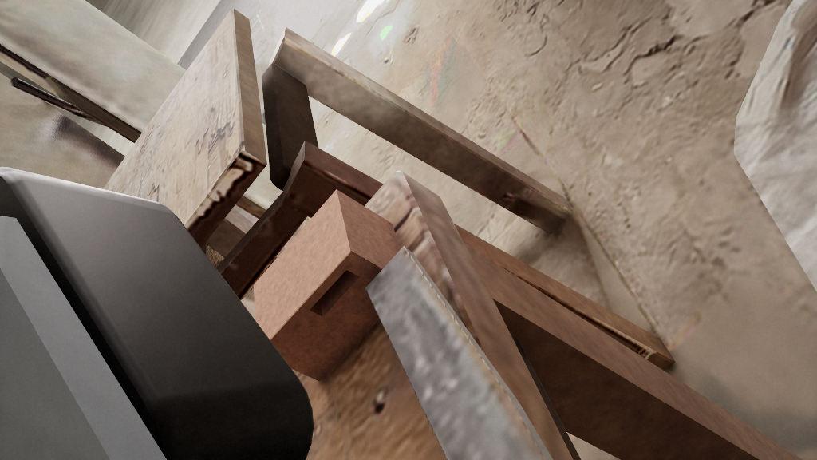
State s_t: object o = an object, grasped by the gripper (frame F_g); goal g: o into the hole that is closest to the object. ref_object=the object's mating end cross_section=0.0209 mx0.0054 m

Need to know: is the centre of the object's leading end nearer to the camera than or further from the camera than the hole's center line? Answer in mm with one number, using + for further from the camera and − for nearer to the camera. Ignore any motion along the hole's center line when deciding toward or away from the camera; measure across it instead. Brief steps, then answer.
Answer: Leading end at (389,269), hole at (334,293)
Gap along the axis ≈ 2.6 mm
Pushed straight in, it lands at (388,264)
Its miss has a component of 15.9 px nearer to the camera
Scale that way ≈ 2.21 px/mm
Offset = 15.9 / 2.21 = 7.2 mm
So: -7.2
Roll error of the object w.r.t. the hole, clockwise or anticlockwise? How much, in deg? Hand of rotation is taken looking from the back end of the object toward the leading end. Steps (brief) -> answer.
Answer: Across its leading end, its midline runs from (370,288) to (408,249)
Matched to the hole, that would run from (372,290) to (406,247)
So it's rolled about 8° clockwise
So: 8° clockwise
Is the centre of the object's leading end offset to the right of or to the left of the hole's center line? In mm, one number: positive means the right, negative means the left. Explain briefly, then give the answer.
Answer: Leading end at (389,269), hole at (334,293)
Gap along the axis ≈ 2.6 mm
Pushed straight in, it lands at (388,264)
Its miss has a component of 58.8 px to the right
Scale that way ≈ 2.84 px/mm
Offset = 58.8 / 2.84 = 20.7 mm
So: 20.7
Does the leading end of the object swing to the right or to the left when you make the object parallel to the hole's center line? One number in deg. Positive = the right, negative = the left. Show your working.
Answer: Leading end at (389,269)
50 mm back along its center line: (435,349)
If it were straight, that would be at (418,370)
The difference has a component of 20.6 px to the right
At about 3.38 px/mm, that's 20.6 / 3.38 = 6.1 mm
Its back end leans asin(6.1 / 50) = 7° that way, so its leading end points to the left
So: 7
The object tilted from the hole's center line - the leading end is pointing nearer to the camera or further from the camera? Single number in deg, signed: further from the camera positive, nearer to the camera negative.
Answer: 7
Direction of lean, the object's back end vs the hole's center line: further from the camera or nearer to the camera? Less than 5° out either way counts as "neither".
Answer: nearer
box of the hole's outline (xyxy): [309, 269, 359, 317]
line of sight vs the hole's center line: 40°
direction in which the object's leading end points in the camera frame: [-0.29, -0.43, 0.85]
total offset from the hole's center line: 21.9 mm
